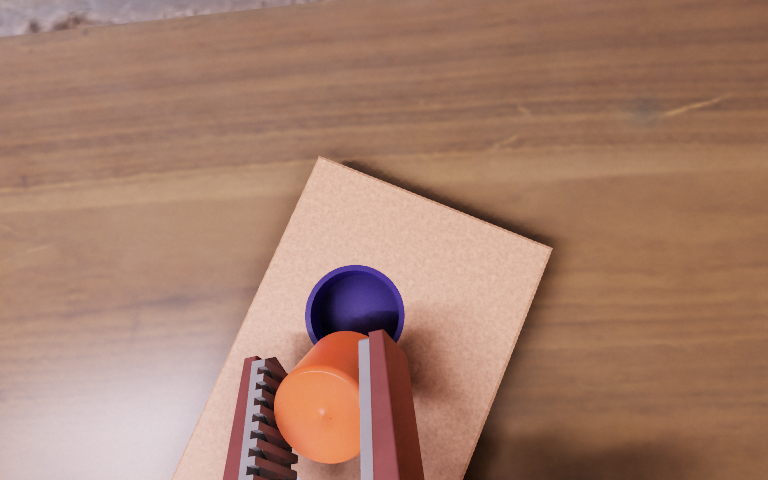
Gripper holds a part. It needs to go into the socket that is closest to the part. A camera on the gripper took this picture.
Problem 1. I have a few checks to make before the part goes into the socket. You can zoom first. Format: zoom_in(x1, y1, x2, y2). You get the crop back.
zoom_in(160, 120, 520, 480)
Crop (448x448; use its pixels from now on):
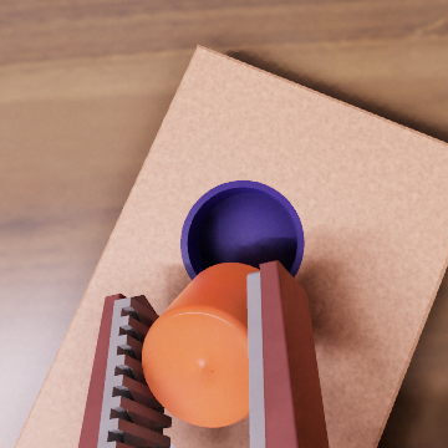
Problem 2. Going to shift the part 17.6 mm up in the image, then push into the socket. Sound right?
No. Swing the part's tail end 9° right and 18° up in the image, pivoting on its leading end. Then make that move, and slide it straight in.
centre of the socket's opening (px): (241, 242)
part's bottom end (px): (236, 316)
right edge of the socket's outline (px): (297, 242)
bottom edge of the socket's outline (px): (241, 299)
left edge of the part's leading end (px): (183, 312)
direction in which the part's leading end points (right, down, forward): [0.22, -0.17, 0.96]
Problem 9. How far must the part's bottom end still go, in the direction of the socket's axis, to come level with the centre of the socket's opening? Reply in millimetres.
Hard to tell from nearly end-on: probably 0 to 12 mm. A look from the side would settle it.
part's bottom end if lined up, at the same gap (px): (239, 242)
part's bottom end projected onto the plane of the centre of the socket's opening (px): (239, 314)
